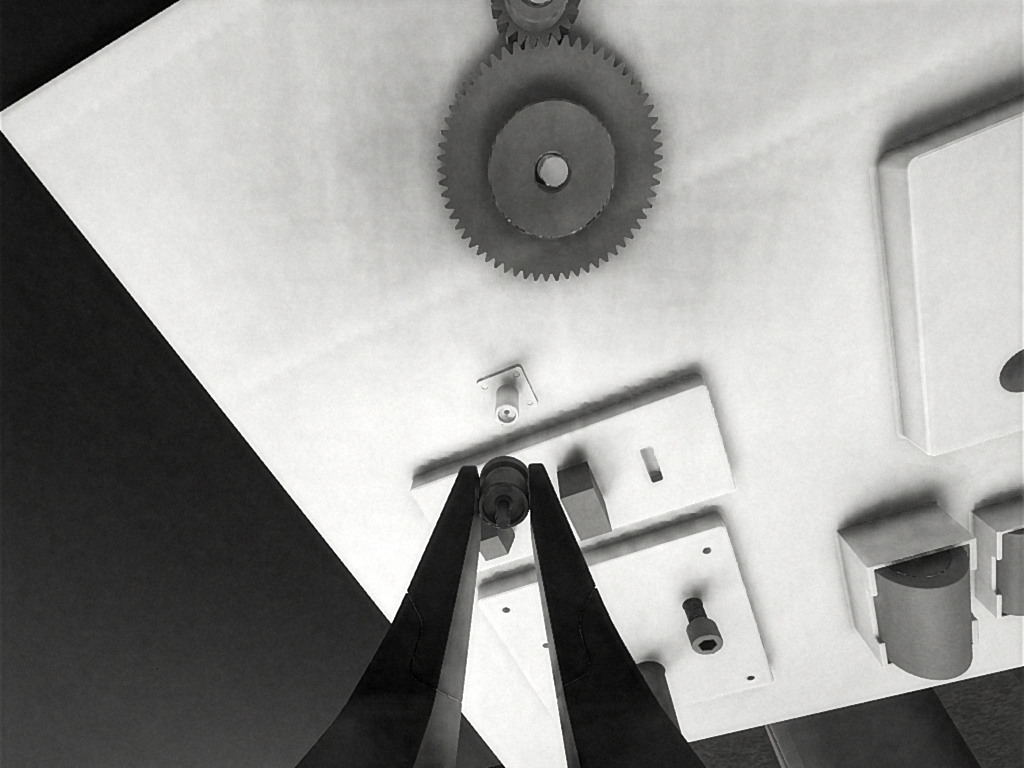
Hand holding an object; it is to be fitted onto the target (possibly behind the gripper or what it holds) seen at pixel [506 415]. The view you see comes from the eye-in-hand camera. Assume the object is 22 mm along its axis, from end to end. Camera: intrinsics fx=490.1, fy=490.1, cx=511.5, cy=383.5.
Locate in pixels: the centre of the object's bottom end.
(505, 478)
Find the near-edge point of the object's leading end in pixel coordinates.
(506, 454)
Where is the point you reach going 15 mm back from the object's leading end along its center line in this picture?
(503, 506)
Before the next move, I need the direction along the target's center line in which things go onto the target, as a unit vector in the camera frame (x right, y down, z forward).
[0.01, -0.44, 0.90]
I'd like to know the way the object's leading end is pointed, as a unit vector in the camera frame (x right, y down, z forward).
[0.02, -0.29, 0.96]
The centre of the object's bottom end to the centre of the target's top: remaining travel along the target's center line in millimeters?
29.2 mm
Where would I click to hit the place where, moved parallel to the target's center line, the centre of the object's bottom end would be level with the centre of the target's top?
(506, 425)
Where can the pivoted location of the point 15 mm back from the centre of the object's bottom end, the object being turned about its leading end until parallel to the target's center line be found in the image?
(504, 514)
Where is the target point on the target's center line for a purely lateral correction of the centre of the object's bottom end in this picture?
(505, 467)
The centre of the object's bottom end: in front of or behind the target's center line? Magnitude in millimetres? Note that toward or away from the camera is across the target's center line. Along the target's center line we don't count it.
4.0 mm behind
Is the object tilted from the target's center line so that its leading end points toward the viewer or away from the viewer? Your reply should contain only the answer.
away
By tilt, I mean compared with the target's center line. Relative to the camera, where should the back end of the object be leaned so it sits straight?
Away from the camera
